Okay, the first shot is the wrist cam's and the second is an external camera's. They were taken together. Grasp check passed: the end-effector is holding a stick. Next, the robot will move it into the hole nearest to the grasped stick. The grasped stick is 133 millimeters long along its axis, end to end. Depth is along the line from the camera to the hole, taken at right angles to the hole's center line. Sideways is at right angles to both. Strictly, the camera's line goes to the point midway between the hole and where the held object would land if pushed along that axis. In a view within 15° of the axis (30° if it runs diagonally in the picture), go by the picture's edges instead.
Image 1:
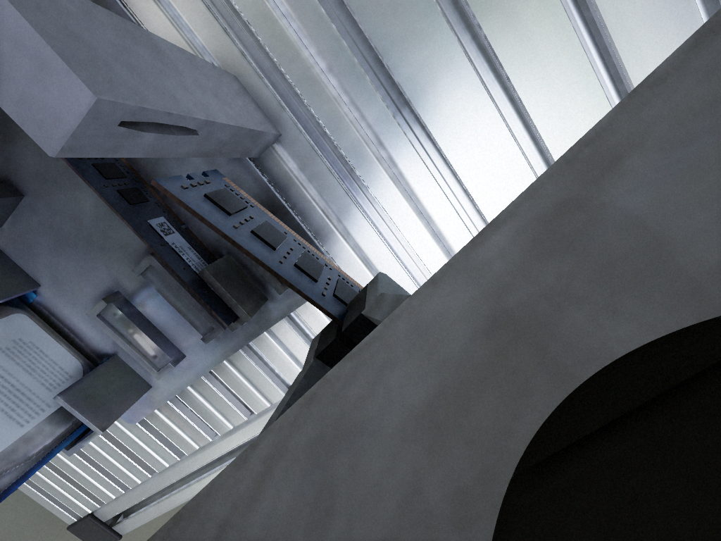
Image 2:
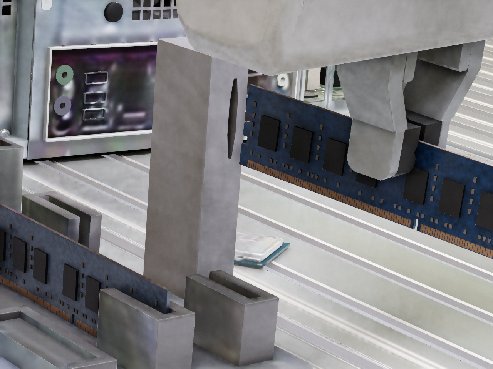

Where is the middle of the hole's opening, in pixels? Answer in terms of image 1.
(167, 129)
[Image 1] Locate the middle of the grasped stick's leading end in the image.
(188, 175)
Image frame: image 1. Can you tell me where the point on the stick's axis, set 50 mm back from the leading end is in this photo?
(327, 283)
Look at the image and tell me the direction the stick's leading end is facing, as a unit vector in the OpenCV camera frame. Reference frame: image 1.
[-0.76, -0.62, -0.21]
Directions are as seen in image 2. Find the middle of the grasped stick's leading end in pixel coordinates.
(245, 124)
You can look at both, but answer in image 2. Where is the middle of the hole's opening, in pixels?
(232, 119)
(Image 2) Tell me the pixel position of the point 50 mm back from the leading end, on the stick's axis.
(354, 163)
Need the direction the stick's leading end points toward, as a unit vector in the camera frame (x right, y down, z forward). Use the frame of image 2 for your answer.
[-0.75, -0.29, 0.59]
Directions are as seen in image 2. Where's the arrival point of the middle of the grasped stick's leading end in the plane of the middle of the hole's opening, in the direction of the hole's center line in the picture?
(224, 116)
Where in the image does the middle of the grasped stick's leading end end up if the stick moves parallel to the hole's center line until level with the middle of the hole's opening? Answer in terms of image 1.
(155, 138)
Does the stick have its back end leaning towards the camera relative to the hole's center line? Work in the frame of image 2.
No
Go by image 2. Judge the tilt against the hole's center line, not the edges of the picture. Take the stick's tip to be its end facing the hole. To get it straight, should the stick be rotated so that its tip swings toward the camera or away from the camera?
Away from the camera
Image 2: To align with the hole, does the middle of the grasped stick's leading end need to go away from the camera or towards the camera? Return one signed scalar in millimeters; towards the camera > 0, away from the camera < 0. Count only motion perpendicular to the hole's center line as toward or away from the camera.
-3.9
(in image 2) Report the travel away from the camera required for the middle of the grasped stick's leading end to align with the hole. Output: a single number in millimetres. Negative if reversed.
3.9
